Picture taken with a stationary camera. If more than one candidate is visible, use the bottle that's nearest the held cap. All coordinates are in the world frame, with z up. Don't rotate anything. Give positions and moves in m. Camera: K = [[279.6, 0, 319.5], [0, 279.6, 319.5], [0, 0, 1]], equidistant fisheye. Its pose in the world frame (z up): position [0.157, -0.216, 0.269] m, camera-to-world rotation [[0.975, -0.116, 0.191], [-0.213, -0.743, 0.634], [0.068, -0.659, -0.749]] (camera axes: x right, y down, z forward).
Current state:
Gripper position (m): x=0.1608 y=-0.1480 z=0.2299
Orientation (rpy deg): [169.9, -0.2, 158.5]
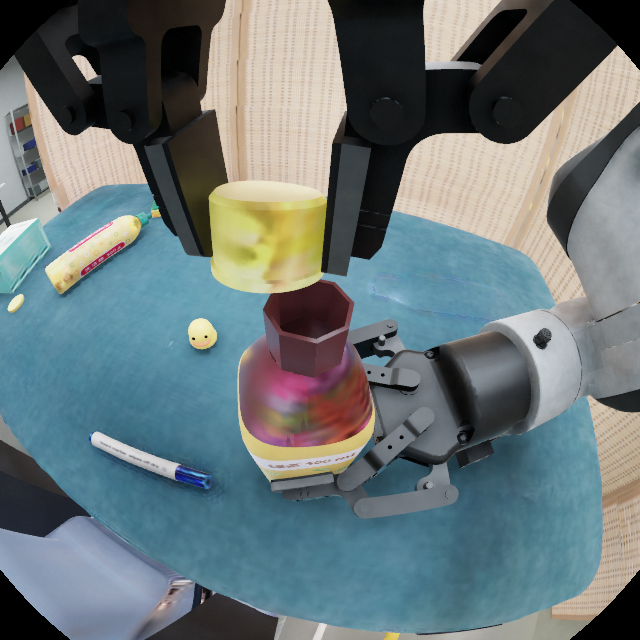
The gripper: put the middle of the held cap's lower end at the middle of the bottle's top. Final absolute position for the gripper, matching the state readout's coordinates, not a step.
x=0.1721 y=-0.1571 z=0.2207
